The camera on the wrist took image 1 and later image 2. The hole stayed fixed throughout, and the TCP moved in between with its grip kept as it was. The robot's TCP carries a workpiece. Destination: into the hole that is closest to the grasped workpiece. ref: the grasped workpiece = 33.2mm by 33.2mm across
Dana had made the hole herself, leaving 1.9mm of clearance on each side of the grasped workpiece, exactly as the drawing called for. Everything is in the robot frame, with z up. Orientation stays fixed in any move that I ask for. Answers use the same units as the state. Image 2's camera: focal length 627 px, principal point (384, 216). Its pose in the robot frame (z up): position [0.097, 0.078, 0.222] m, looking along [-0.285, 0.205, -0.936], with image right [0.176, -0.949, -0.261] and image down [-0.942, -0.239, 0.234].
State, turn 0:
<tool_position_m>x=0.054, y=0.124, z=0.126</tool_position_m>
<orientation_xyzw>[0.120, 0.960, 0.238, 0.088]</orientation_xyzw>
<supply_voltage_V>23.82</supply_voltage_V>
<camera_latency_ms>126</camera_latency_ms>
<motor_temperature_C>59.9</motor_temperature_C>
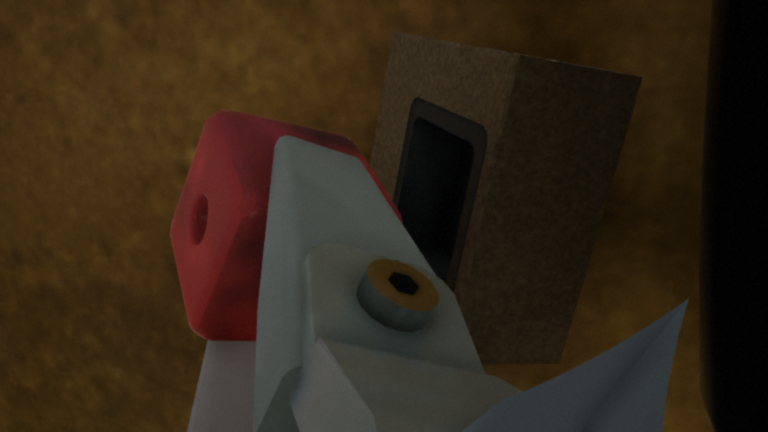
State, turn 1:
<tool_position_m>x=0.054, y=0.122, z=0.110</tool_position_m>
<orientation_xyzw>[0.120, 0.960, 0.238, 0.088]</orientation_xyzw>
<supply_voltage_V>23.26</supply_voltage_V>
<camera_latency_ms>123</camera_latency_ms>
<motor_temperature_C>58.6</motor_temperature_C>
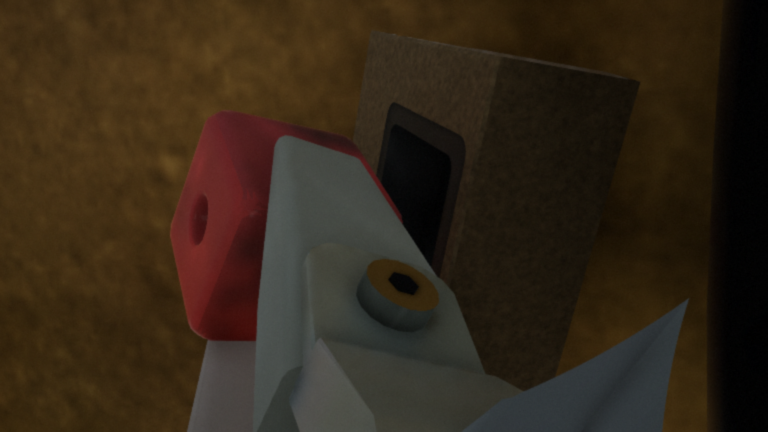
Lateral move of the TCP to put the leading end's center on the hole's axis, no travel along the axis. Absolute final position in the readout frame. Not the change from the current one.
x=0.059, y=0.123, z=0.109
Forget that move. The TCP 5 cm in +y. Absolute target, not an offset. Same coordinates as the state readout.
x=0.054, y=0.172, z=0.110
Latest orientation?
[0.120, 0.960, 0.238, 0.088]
